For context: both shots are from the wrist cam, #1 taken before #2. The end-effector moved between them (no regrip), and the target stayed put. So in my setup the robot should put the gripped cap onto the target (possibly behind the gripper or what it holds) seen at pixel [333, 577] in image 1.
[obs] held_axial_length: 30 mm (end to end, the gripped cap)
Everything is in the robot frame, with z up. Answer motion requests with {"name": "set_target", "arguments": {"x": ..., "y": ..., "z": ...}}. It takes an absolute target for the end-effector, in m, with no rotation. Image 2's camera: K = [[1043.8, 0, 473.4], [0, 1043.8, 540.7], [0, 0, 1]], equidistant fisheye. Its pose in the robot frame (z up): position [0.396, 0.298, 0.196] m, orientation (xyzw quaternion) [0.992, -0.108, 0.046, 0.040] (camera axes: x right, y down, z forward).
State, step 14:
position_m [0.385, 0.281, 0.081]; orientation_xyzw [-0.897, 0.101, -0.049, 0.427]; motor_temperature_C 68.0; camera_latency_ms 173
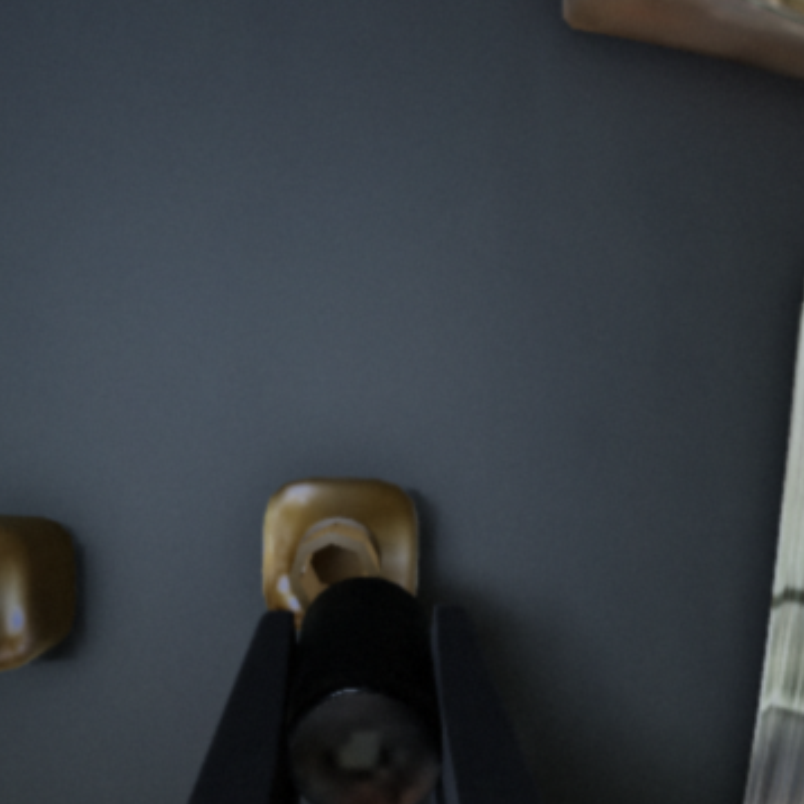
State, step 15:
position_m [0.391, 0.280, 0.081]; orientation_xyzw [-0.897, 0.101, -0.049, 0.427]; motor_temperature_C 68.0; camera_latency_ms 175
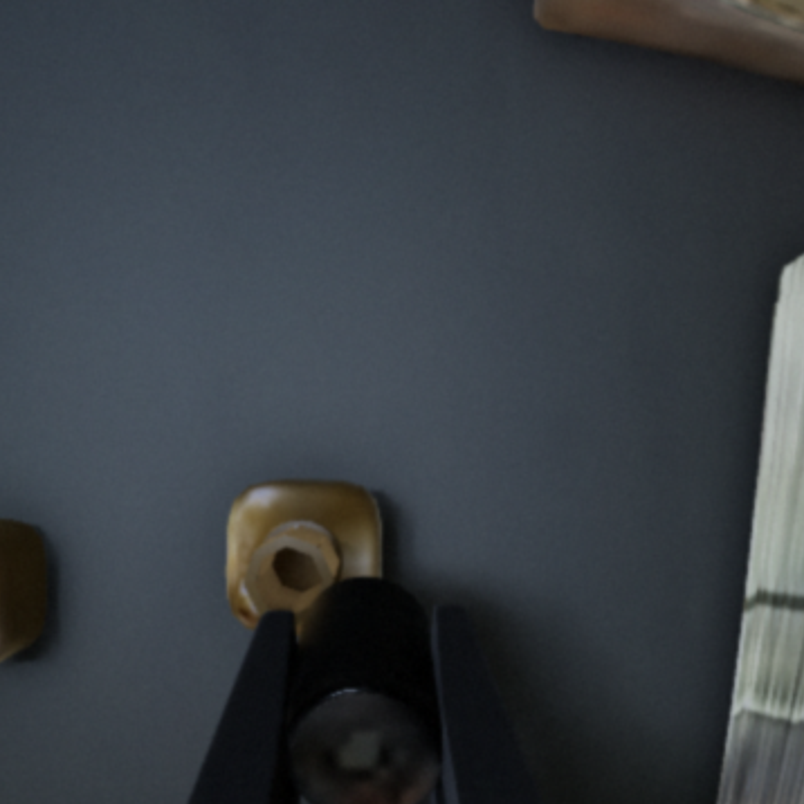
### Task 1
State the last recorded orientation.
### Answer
[-0.897, 0.101, -0.049, 0.427]
